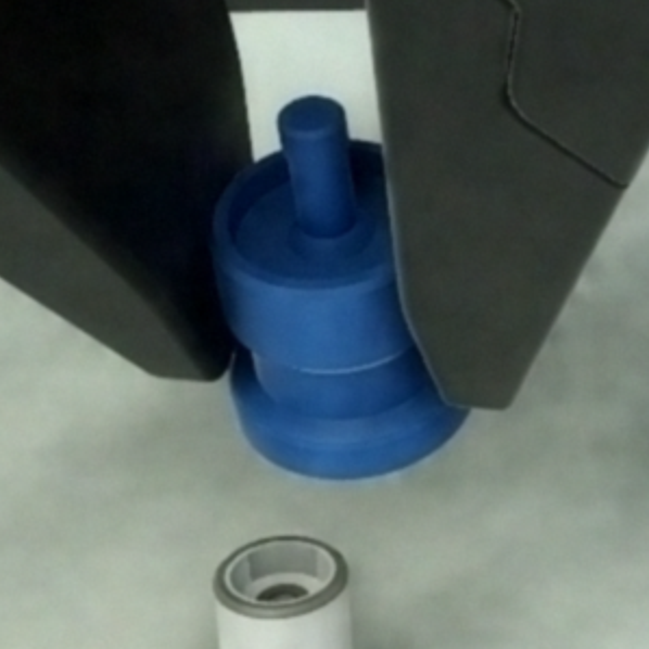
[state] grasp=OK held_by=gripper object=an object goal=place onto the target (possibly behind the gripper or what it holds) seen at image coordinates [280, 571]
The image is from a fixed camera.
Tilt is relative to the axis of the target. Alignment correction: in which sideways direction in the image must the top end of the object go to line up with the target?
Right
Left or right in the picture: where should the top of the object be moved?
Right
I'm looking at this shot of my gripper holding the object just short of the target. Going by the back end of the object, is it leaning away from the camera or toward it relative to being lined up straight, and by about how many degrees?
Toward the camera, 15°
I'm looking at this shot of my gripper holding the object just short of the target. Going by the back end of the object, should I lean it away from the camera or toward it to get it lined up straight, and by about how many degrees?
Away from the camera, 15°
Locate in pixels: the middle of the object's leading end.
(357, 394)
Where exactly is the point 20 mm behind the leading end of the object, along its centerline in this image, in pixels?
(315, 145)
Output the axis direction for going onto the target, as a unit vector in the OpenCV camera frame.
[-0.04, 0.89, 0.46]
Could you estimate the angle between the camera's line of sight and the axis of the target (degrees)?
54°
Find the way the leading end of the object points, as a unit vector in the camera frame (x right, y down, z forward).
[-0.02, 0.73, 0.68]
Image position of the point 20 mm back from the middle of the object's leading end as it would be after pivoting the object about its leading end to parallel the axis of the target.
(340, 92)
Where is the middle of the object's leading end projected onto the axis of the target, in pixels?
(265, 391)
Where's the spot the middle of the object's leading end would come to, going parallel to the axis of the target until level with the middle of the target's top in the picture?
(368, 573)
